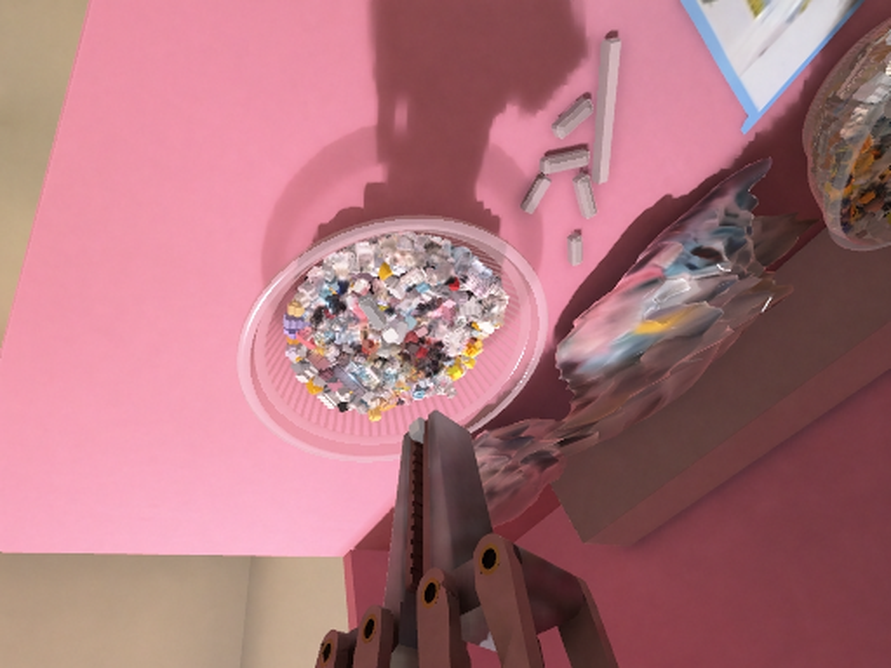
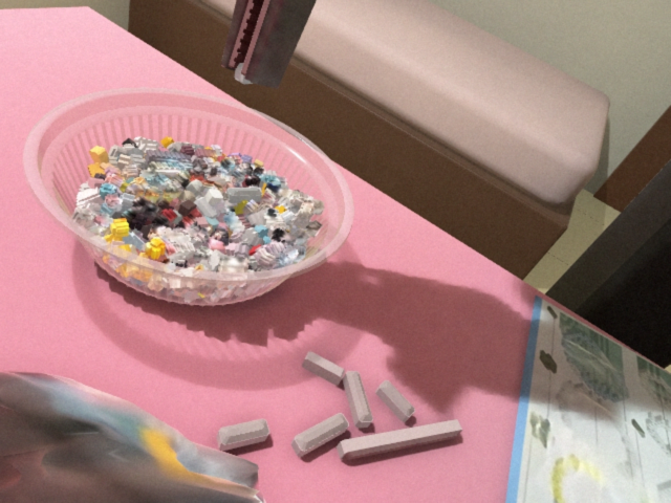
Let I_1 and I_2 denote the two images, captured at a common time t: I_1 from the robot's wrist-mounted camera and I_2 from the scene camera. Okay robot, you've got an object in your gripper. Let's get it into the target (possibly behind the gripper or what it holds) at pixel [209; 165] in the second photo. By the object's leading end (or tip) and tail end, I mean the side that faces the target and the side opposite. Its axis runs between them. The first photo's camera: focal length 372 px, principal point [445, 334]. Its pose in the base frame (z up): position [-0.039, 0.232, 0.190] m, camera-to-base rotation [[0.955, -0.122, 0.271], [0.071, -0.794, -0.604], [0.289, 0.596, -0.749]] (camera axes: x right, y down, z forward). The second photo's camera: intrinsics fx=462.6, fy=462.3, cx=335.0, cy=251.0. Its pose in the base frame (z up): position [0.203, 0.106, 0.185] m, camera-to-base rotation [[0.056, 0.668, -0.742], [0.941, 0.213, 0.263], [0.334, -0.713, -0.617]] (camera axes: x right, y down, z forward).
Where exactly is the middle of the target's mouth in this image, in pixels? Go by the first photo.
[409, 367]

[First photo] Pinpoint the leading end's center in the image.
[430, 428]

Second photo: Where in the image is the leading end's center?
[253, 80]

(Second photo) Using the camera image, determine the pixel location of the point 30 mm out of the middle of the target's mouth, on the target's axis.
[220, 113]

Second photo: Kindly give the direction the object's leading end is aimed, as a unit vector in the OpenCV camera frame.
[-0.30, 0.78, 0.55]

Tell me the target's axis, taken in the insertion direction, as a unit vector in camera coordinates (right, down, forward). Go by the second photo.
[-0.33, 0.71, 0.62]

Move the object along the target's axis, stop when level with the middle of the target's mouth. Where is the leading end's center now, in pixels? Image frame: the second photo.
[232, 168]

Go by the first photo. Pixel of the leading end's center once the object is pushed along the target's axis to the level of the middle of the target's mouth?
[405, 351]

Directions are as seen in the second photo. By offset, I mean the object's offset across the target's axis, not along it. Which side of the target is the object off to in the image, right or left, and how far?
Right, 11.3 mm

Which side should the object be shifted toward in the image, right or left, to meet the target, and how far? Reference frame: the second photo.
Left, 11.3 mm

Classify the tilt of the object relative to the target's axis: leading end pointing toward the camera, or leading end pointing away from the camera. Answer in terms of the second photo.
toward

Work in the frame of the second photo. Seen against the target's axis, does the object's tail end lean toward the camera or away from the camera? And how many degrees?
away, 5°

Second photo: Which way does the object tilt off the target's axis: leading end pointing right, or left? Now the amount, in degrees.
right, 2°
